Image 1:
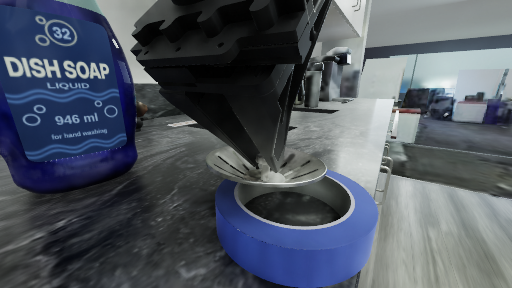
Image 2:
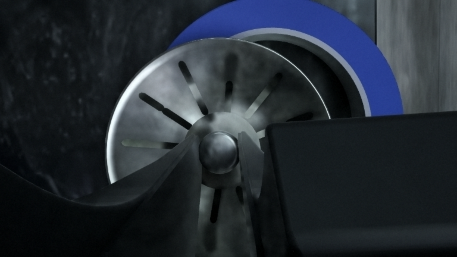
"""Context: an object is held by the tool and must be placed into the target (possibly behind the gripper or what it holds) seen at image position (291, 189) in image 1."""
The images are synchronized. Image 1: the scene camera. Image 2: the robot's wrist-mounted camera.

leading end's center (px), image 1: (264, 179)
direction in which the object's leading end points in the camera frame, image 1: [-0.06, 0.97, 0.24]
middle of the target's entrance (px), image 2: (269, 130)
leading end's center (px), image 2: (221, 149)
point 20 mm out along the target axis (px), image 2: (271, 137)
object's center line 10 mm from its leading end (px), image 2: (220, 152)
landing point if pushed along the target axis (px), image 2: (222, 147)
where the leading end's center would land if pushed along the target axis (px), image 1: (263, 185)
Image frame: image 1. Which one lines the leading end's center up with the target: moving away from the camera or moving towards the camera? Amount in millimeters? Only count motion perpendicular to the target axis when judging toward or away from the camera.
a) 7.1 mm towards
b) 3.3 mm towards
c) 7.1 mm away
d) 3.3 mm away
b
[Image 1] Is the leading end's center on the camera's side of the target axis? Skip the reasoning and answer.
no
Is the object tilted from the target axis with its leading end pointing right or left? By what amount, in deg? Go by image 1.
3° left
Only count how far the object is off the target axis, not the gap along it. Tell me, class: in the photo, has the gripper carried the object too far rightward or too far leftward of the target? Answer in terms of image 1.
It has carried it too far leftward.
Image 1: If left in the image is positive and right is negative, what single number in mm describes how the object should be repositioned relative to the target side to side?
-20.0 mm
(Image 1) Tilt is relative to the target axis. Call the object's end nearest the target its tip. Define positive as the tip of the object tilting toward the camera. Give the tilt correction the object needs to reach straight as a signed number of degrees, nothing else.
-3
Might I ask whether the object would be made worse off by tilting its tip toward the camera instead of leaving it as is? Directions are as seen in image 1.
Yes
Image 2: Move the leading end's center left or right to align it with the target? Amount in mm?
19.0 mm right
